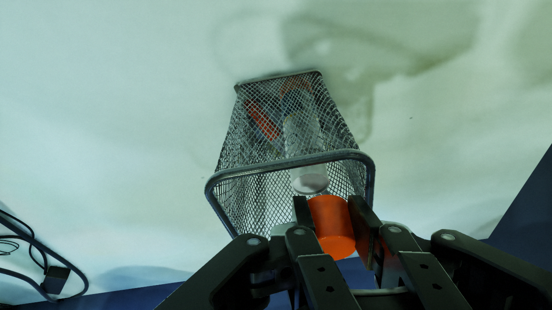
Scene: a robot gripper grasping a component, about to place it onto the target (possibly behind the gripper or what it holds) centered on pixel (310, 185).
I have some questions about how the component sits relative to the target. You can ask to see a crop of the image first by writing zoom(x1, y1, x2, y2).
zoom(250, 130, 380, 260)
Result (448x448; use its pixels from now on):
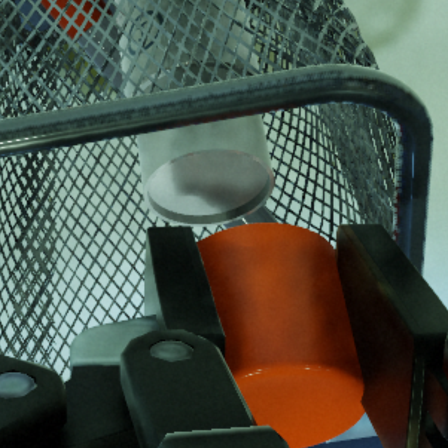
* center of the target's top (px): (209, 190)
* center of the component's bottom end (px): (254, 271)
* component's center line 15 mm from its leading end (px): (268, 352)
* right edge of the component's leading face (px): (338, 259)
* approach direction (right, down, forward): [-0.06, -0.74, 0.67]
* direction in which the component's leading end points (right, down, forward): [-0.04, -0.72, 0.70]
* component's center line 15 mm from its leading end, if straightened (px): (270, 354)
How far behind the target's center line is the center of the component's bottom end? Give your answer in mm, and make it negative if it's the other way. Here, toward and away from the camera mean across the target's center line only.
-3
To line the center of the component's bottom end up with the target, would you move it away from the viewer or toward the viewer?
away
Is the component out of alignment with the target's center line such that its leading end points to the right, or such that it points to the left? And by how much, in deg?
right, 1°
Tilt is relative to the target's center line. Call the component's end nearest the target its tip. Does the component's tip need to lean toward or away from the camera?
It needs to lean toward the camera.
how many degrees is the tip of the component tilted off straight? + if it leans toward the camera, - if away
-2°
